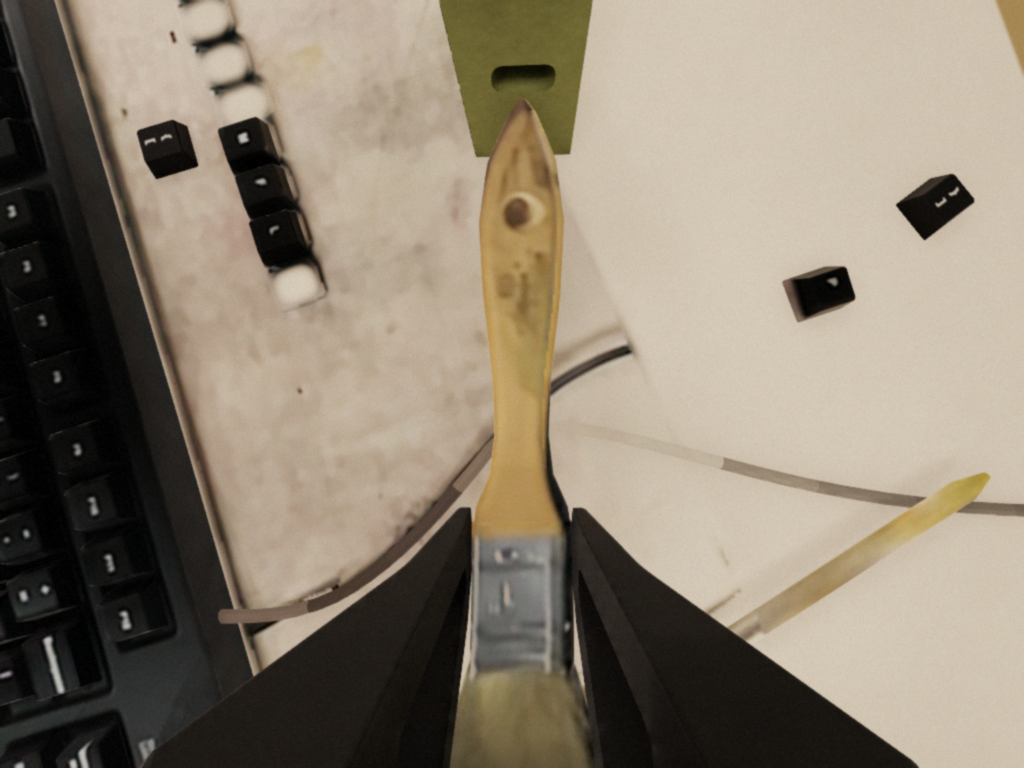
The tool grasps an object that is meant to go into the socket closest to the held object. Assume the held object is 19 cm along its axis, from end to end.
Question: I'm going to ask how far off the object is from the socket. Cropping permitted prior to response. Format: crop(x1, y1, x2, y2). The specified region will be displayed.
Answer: crop(370, 0, 750, 380)
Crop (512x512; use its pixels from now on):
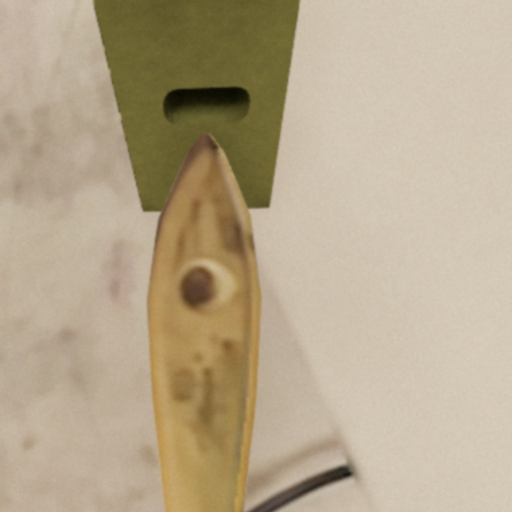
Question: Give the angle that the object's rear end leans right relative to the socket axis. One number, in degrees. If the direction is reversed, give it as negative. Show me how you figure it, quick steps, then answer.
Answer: Leading end at (205,139)
50 mm back along its center line: (205,377)
If it were straight, that would be at (206,381)
The difference has a component of 1.1 px left
At about 5.01 px/mm, that's 1.1 / 5.01 = 0.2 mm
Its rear end leans asin(0.2 / 50) = 0° that way
Final answer: 0
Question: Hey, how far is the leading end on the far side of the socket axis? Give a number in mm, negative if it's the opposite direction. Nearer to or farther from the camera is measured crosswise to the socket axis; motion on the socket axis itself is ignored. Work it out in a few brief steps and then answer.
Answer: Leading end at (205,139), socket at (206,106)
Gap along the axis ≈ 11.0 mm
Pushed straight in, it lands at (204,87)
Its miss has a component of 19.4 px to the near side
Scale that way ≈ 3.47 px/mm
Offset = 19.4 / 3.47 = 5.6 mm
Final answer: -5.6
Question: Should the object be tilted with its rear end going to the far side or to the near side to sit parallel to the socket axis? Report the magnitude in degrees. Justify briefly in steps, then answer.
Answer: Leading end at (205,139)
50 mm back along its center line: (205,377)
If it were straight, that would be at (206,381)
The difference has a component of 3.8 px to the near side
At about 1.32 px/mm, that's 3.8 / 1.32 = 2.9 mm
Its rear end leans asin(2.9 / 50) = 3° that way, so its leading end points to the far side
Final answer: Far side, 3°
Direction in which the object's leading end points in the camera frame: [0.00, -1.00, 0.09]
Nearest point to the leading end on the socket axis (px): (206,156)
